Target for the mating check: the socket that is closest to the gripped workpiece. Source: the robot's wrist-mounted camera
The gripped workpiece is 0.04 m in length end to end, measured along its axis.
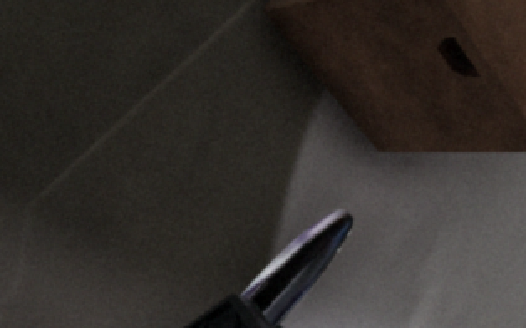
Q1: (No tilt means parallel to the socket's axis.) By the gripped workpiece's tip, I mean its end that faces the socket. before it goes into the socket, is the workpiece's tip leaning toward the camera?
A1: yes

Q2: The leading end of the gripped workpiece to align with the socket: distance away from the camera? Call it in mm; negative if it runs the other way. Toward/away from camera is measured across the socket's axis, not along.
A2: 1.9

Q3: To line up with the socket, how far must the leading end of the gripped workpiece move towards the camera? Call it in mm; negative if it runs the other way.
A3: -1.9

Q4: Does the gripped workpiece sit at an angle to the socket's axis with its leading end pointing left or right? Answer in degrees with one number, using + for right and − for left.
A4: 7

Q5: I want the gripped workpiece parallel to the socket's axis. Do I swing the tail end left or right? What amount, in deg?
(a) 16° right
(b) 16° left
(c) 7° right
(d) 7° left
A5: c
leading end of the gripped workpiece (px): (345, 211)
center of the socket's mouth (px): (456, 58)
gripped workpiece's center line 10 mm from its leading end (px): (301, 260)
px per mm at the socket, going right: 6.1
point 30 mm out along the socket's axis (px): (356, 198)
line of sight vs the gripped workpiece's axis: 81°
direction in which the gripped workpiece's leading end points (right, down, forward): [0.67, -0.74, 0.06]
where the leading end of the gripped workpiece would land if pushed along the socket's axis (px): (459, 52)
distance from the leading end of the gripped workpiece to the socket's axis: 2.0 mm
